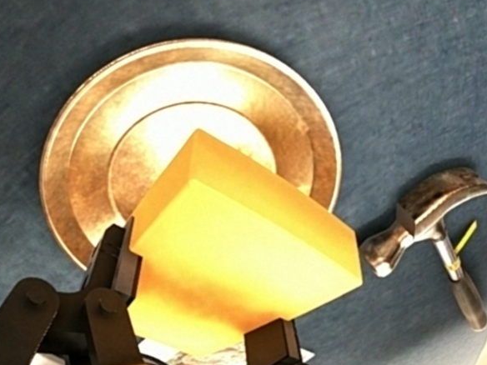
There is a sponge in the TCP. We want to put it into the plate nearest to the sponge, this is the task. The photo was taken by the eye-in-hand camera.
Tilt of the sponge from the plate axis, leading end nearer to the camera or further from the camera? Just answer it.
nearer
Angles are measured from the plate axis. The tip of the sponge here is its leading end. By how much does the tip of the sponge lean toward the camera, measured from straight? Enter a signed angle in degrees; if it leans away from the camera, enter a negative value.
10°
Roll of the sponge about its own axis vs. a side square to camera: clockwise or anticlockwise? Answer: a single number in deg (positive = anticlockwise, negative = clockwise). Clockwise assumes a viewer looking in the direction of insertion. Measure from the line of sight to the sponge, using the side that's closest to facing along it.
-27
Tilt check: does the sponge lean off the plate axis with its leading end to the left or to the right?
right
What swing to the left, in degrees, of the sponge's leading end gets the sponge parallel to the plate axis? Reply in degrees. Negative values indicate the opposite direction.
+16
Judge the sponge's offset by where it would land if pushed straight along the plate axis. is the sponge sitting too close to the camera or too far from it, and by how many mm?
too far from the camera, 12.1 mm
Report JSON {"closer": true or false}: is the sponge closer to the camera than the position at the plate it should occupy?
{"closer": false}
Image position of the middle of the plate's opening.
(197, 201)
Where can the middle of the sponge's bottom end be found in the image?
(204, 254)
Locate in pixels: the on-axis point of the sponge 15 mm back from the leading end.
(200, 285)
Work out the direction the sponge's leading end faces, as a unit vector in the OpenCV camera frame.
[0.12, -0.77, 0.62]
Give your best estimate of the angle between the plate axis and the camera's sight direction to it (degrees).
34
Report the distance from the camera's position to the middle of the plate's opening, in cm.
15.4 cm
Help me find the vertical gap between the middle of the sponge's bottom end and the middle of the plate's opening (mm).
21.9
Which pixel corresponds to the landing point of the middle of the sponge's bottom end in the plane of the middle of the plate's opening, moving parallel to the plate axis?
(198, 223)
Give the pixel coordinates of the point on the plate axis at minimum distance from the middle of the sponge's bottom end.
(204, 231)
